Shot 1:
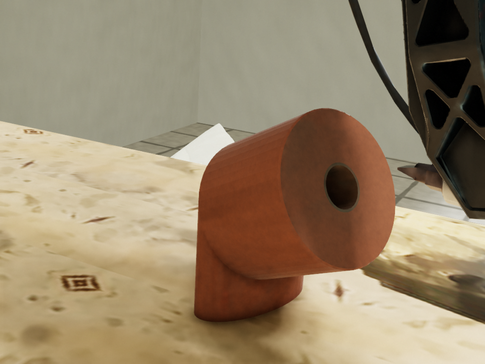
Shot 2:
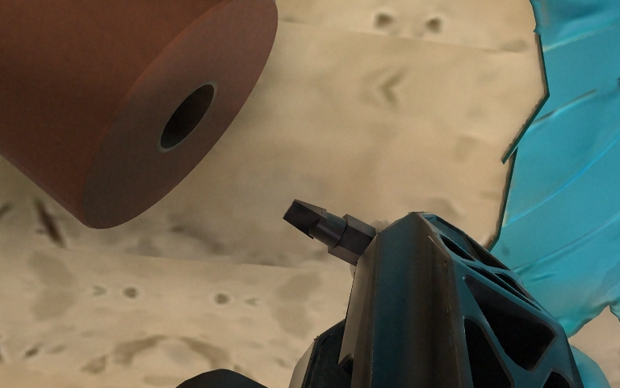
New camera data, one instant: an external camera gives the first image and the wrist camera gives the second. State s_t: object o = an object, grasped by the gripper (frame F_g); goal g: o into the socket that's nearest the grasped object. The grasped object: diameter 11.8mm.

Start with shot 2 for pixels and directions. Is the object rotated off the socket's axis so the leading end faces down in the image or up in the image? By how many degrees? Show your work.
Leading end at (288, 208)
10 mm back along its center line: (339, 234)
If it were straight, that would be at (335, 246)
The difference has a component of 11.7 px up in the image
At about 5.99 px/mm, that's 11.7 / 5.99 = 2.0 mm
Its back end leans asin(2.0 / 10) = 12° that way, so its leading end points down in the image
Answer: 12 degrees down
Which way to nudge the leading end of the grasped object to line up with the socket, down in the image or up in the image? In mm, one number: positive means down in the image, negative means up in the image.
-1.6
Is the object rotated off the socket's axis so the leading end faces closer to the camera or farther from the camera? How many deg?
22 degrees closer
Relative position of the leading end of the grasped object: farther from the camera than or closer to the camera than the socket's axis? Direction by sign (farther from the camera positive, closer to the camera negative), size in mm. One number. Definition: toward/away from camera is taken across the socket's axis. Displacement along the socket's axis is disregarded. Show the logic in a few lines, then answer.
Shot 2: leading end at (288, 208), socket at (187, 116)
Shot 1: leading end at (401, 167), socket at (342, 187)
Let g be the gap along the axis, d the offset away from shot 2's camera, and s the offset downward in shot 2
s ≈ 1.6 mm
In shot 2 it looks 22.2 mm out along the axis: 0.95 g + 0.32 d = 22.2
In shot 1 it looks -1.2 mm across the axis (down is positive): 0.89 d - 0.45 s = -1.2
Solving: g = 23.6 mm, d = -0.5 mm
Answer: -0.5
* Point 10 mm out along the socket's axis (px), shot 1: (367, 180)
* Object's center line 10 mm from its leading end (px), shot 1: (434, 175)
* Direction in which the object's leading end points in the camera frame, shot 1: [-0.65, -0.23, 0.72]
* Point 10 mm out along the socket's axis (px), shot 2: (232, 152)
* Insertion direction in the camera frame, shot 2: [-0.78, -0.61, 0.12]
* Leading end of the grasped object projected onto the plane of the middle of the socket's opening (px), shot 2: (181, 123)
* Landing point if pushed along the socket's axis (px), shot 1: (338, 183)
